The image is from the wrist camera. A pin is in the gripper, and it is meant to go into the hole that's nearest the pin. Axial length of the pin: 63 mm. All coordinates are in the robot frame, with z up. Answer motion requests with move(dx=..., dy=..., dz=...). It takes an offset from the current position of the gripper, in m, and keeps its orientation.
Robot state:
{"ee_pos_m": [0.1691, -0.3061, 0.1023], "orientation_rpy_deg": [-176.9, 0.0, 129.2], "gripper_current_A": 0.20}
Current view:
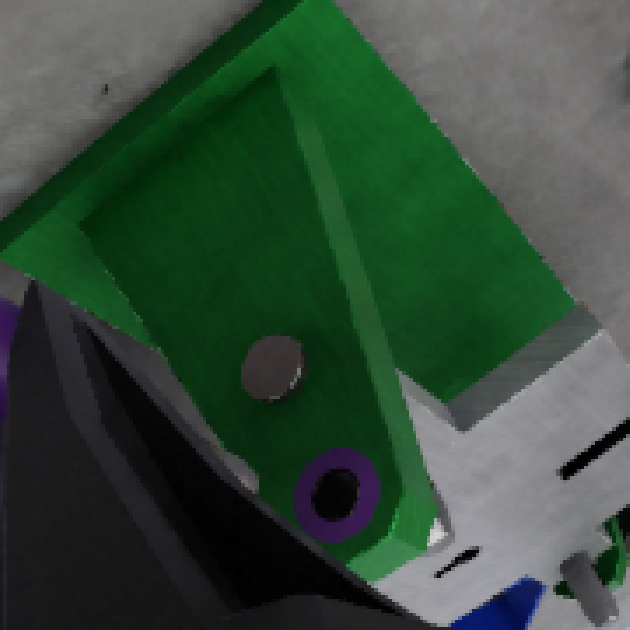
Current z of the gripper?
0.1023
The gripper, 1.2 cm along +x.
move(dx=0.0120, dy=0.0000, dz=0.0000)
